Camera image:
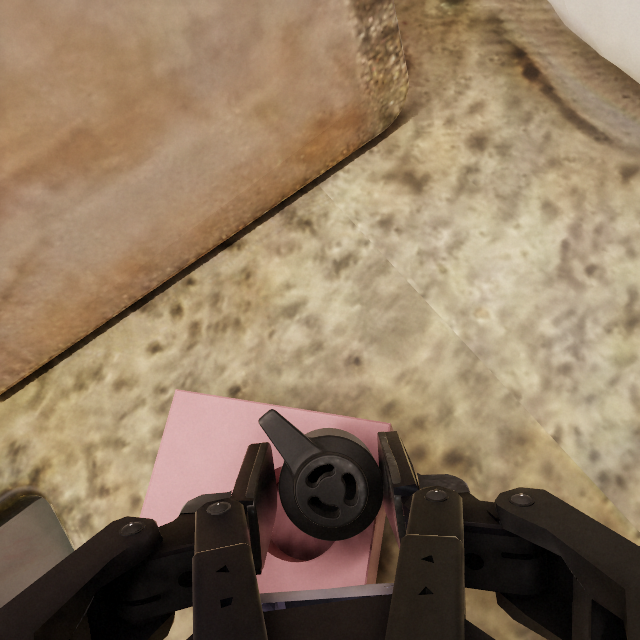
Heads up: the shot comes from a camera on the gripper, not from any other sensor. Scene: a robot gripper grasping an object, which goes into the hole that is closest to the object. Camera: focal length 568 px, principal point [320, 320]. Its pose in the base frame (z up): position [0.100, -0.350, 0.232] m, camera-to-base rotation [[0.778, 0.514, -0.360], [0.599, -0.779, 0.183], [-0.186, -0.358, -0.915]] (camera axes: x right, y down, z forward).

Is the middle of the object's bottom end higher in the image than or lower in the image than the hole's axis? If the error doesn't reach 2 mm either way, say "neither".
Higher

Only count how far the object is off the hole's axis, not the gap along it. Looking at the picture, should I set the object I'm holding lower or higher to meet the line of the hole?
lower

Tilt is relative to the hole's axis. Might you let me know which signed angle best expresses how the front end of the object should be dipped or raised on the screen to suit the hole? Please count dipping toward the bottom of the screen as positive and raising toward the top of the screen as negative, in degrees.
+14°

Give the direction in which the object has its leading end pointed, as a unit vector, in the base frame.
[-0.30, 0.08, -0.95]

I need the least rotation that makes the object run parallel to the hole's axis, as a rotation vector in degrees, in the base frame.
[-4, -18, 0]

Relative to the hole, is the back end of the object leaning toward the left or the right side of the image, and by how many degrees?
Toward the right side, 11 degrees

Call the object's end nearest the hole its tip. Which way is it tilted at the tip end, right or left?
left

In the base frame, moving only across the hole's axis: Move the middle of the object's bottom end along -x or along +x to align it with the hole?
-x

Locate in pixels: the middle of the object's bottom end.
[329, 473]

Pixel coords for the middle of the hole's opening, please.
[296, 511]

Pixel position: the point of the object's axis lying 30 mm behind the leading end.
[332, 488]

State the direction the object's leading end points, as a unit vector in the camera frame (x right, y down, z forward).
[-0.01, 0.13, 0.99]

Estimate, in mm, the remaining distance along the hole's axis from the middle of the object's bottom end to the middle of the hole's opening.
Hard to tell from nearly end-on: probably 0 to 21 mm. A look from the side would help.

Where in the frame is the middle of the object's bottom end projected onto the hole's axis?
[292, 510]

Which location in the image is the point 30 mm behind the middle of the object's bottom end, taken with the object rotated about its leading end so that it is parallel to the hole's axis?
[311, 462]

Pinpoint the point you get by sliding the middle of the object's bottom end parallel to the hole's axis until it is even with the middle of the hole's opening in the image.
[332, 475]

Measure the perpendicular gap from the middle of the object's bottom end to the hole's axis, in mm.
17 mm
